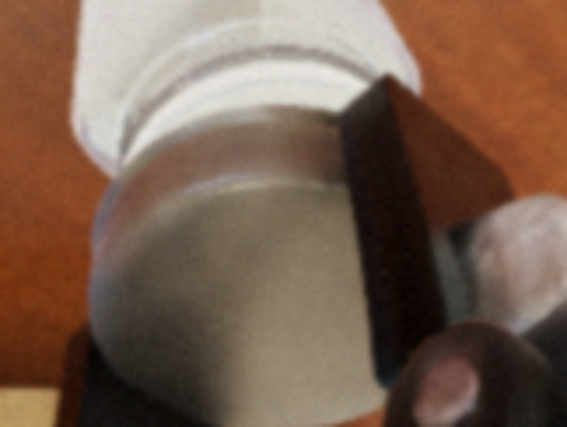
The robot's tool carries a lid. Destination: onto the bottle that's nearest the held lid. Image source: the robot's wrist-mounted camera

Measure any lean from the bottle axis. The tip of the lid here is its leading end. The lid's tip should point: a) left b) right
a
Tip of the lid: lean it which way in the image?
Left
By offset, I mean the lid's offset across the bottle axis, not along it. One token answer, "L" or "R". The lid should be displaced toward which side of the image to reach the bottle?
R
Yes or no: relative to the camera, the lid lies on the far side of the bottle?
Yes
